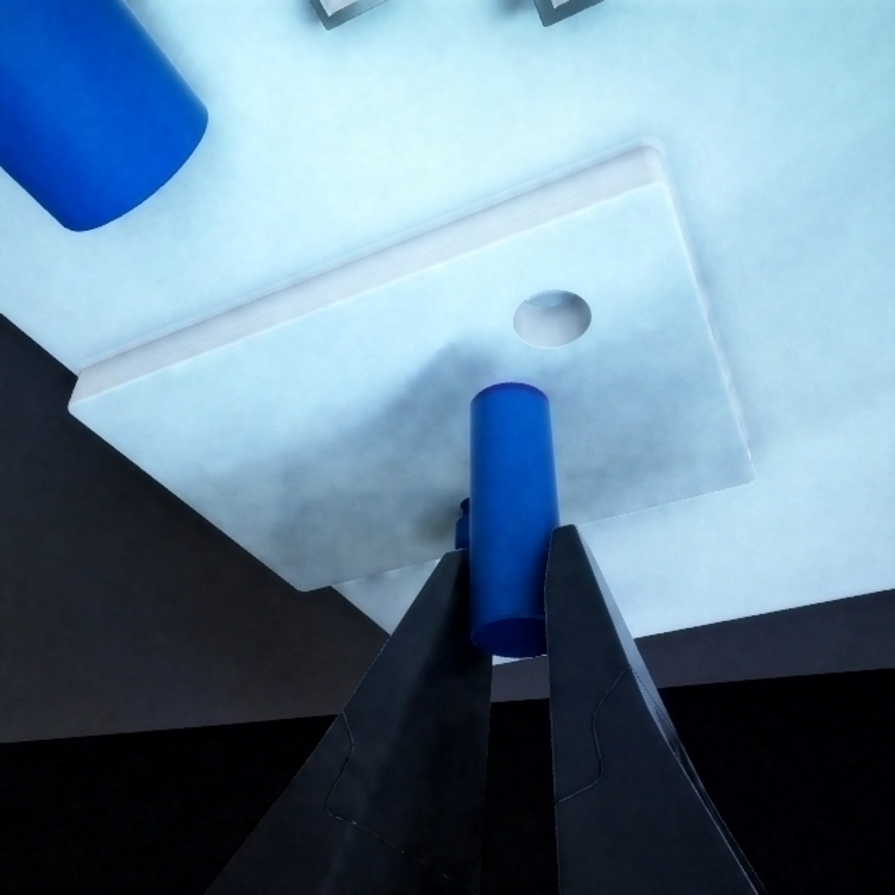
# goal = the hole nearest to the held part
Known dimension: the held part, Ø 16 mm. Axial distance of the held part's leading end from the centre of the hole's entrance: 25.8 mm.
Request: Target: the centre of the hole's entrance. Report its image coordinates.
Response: (552, 320)

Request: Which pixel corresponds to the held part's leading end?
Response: (509, 408)

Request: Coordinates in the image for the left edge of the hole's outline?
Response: (513, 324)

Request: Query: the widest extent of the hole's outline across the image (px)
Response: 77 px

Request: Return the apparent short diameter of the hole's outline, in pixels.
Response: 56 px

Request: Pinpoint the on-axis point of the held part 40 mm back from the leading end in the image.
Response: (517, 588)

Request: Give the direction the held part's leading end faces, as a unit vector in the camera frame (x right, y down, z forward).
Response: [0.01, -0.79, 0.62]

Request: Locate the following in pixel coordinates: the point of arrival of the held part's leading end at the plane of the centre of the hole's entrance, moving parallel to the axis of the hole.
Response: (504, 318)

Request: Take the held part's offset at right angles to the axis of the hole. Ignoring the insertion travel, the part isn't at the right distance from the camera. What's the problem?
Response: It's too close to the camera.

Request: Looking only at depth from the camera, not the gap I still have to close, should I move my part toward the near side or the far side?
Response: Toward the far side.
